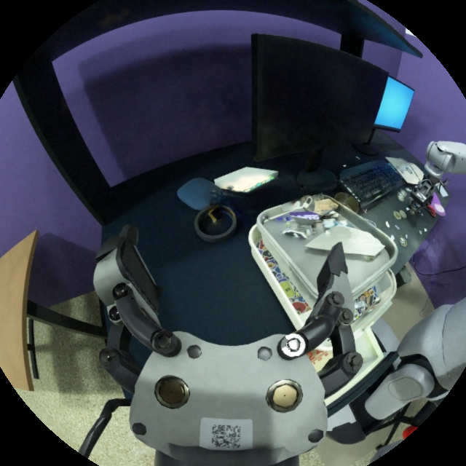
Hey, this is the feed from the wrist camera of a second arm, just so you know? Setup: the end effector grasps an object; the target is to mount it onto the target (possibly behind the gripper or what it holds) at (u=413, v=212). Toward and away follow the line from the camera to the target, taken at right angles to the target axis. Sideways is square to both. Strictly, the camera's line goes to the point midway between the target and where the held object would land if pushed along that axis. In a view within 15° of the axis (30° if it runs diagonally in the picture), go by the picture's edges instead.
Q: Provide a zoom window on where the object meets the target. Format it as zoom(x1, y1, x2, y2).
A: zoom(350, 150, 450, 250)
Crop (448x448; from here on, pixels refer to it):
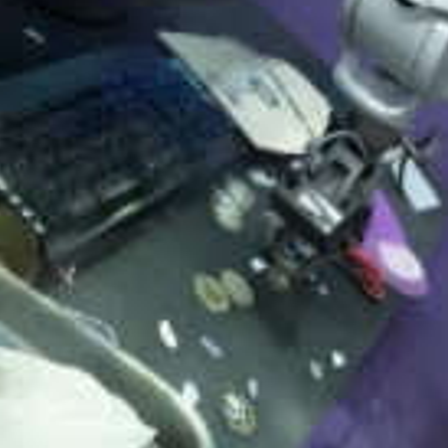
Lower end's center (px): (290, 265)
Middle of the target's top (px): (283, 279)
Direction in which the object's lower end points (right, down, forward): [0.13, 0.65, 0.75]
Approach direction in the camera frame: [0.05, 0.56, 0.83]
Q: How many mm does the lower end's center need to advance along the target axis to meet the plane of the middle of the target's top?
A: Hard to tell from this far: about 0 to 70 mm. A closer look would settle it.
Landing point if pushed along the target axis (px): (286, 271)
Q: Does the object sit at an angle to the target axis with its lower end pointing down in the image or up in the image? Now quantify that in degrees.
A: 8° down
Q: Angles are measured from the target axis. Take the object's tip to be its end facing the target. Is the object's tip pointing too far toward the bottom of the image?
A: Yes
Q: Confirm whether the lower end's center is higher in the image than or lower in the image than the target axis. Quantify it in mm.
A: Hard to tell from this view: probably between 7.0 mm higher and 6.0 mm lower. A closer look or another angle would help.
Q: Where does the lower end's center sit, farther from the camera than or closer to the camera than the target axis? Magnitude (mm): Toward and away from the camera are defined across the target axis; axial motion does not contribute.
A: Hard to tell from this view: probably between 13.0 mm farther and 43.0 mm farther. I'd look again from closer, or from another side.
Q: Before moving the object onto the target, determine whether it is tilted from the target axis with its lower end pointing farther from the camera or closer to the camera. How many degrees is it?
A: 1° farther
